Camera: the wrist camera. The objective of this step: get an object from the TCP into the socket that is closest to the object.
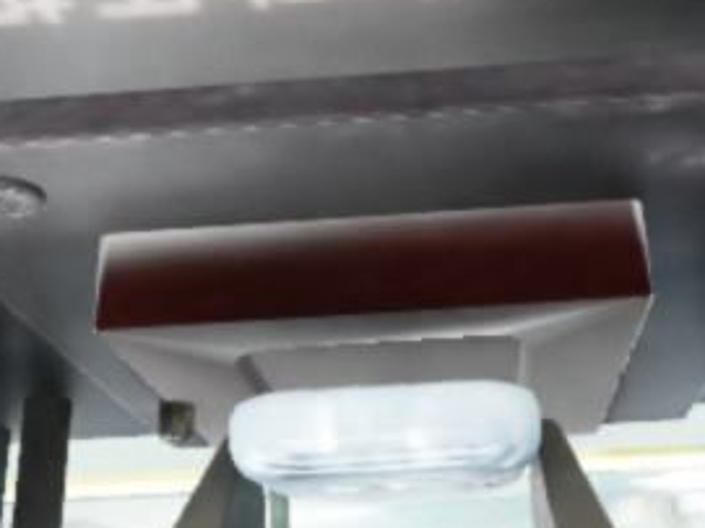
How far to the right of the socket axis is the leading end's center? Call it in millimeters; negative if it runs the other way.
-0.4

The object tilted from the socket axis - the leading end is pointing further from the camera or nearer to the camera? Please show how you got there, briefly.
If it were straight, the object would be seen about 74° from end-on
It's seen about 81° from end-on
Its rear end leans 81 - 74 = 7° further from the camera, so its leading end points nearer to the camera
=> nearer

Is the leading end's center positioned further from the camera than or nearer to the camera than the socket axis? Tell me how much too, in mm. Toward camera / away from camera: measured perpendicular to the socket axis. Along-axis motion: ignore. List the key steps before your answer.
Leading end at (390, 413), socket at (392, 393)
Gap along the axis ≈ 13.5 mm
Pushed straight in, it lands at (387, 323)
Its miss has a component of 69.5 px nearer to the camera
Scale that way ≈ 2.07 px/mm
Offset = 69.5 / 2.07 = 33.6 mm
=> nearer, 33.6 mm

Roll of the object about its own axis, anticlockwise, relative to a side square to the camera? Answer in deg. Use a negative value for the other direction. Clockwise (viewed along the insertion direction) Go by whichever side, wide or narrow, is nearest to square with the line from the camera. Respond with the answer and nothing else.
+3
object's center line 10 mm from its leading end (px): (393, 485)
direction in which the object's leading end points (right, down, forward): [-0.05, -0.97, 0.24]
